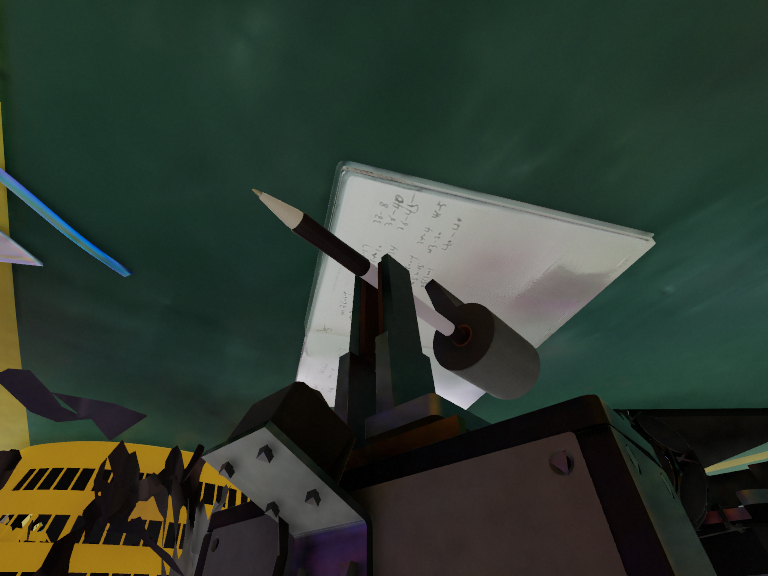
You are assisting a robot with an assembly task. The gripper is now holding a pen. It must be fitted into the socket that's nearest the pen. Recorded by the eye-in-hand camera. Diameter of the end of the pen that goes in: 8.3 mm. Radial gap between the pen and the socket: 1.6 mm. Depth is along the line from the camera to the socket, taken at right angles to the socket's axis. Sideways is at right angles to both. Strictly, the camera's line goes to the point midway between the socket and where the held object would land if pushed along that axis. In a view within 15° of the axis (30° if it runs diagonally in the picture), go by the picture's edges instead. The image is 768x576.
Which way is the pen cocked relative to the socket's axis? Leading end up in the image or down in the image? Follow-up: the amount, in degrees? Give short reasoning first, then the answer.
Leading end at (460, 337)
50 mm back along its center line: (405, 298)
If it were straight, that would be at (403, 299)
The difference has a component of 1.7 px up in the image
At about 1.98 px/mm, that's 1.7 / 1.98 = 0.9 mm
Its rear end leans asin(0.9 / 50) = 1° that way, so its leading end points down in the image
Answer: Down, 1 degree
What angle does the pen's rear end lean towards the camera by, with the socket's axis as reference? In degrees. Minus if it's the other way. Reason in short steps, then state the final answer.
If it were straight, the pen would be seen about 42° from end-on
It's seen about 41° from end-on
Its rear end leans 42 - 41 = 1° closer to the camera, so its leading end points farther from the camera
Answer: 1
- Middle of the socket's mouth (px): (461, 335)
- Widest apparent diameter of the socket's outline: 20 px
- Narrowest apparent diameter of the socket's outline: 15 px
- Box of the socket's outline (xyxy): [453, 326, 470, 344]
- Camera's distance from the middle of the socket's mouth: 22.0 cm
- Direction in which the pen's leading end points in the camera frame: [0.67, 0.47, 0.58]
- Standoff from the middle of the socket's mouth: 0.2 mm
